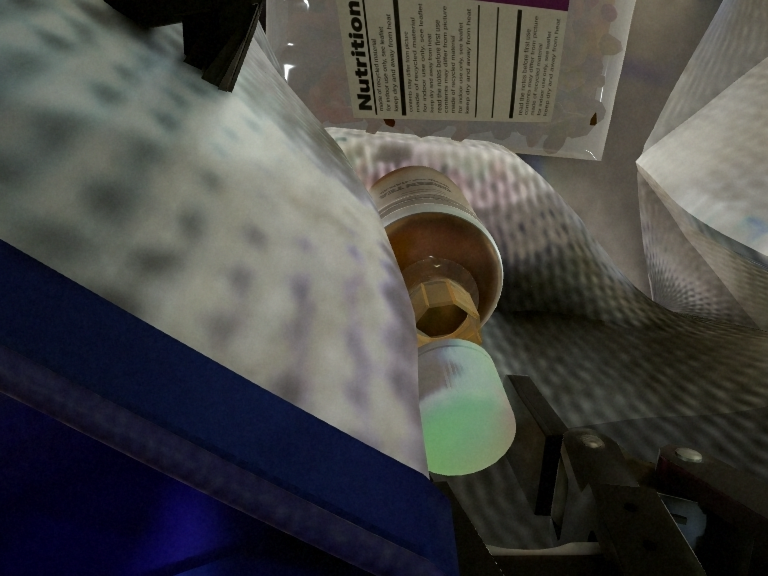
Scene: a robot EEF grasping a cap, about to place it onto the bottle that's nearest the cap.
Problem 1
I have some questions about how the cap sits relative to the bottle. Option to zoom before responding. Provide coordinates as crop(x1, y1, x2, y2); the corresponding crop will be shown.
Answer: crop(340, 270, 550, 480)
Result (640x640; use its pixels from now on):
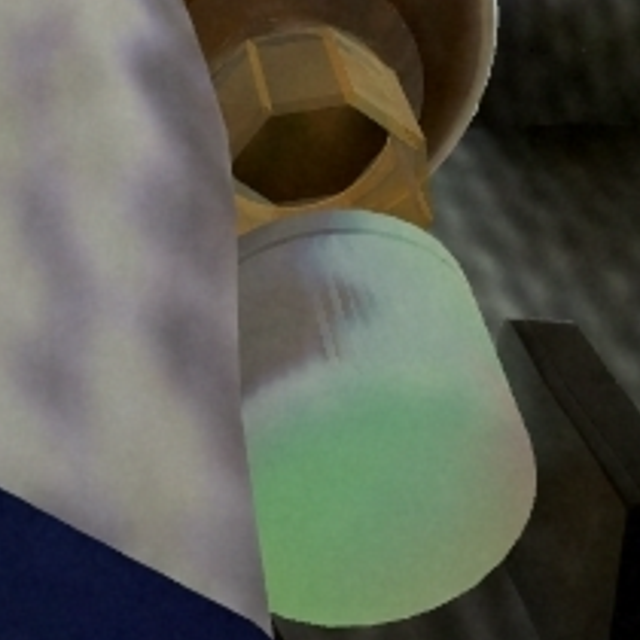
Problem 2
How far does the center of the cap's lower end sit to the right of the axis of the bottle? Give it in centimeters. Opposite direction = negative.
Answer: -0.36
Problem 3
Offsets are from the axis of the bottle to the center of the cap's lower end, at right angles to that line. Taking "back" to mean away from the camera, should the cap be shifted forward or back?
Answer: forward
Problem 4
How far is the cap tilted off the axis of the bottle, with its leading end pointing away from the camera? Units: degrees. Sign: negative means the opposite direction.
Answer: -12
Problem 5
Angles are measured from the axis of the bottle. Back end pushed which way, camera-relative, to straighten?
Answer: Toward the camera.
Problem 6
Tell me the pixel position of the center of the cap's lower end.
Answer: (319, 333)
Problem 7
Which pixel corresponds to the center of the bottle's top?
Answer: (320, 198)
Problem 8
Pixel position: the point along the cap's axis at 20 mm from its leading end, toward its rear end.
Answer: (349, 481)
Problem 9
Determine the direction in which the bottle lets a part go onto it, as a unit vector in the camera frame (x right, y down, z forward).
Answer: [-0.02, -0.34, 0.94]
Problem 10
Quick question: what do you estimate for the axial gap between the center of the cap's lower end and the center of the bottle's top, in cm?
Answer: 2.32 cm
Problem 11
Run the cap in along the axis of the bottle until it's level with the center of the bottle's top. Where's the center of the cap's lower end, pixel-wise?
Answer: (295, 229)
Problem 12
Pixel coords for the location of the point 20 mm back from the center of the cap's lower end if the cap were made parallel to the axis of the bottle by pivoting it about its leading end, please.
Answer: (346, 445)
